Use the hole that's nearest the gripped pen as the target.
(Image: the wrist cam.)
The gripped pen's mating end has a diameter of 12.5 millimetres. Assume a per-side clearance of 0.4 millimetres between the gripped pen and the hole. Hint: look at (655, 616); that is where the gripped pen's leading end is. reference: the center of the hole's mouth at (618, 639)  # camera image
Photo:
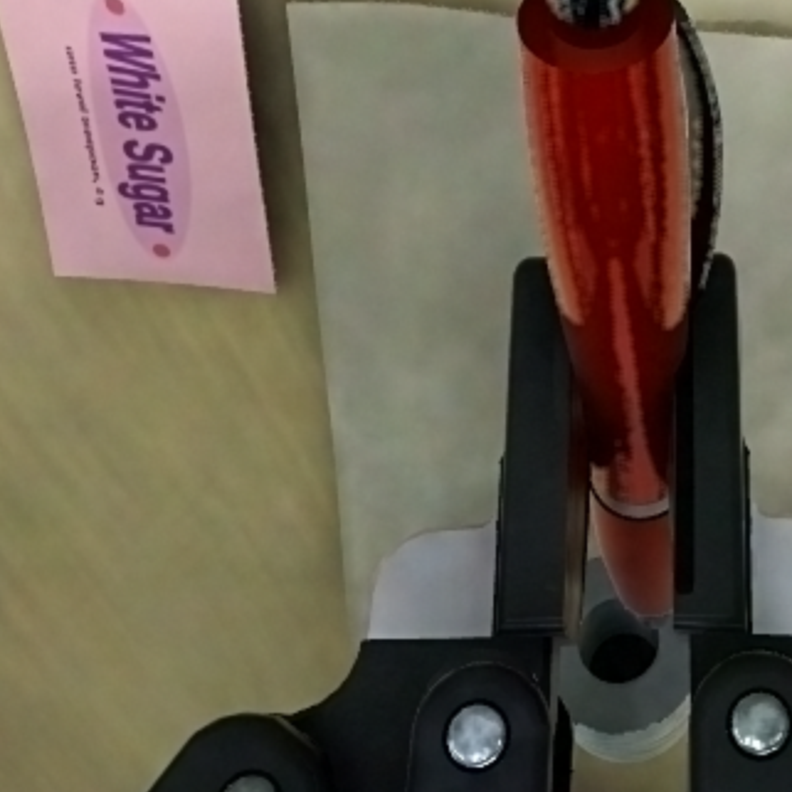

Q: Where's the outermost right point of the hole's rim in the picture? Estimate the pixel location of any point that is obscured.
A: (659, 640)

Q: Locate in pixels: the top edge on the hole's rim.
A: (619, 597)

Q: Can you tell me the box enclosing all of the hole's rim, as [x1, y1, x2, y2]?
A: [577, 597, 659, 683]

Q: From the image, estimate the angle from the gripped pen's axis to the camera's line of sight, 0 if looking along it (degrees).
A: 18 deg

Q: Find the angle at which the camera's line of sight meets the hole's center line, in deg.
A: 11 deg

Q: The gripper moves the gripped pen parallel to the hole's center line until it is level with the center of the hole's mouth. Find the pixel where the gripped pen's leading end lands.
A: (656, 633)

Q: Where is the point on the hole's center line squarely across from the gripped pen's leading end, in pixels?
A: (614, 623)

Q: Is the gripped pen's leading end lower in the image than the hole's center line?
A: no

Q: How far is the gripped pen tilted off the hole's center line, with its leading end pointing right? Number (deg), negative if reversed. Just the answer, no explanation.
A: +1

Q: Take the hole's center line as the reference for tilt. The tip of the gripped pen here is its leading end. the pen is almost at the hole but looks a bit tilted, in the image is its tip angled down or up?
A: its tip is angled down.
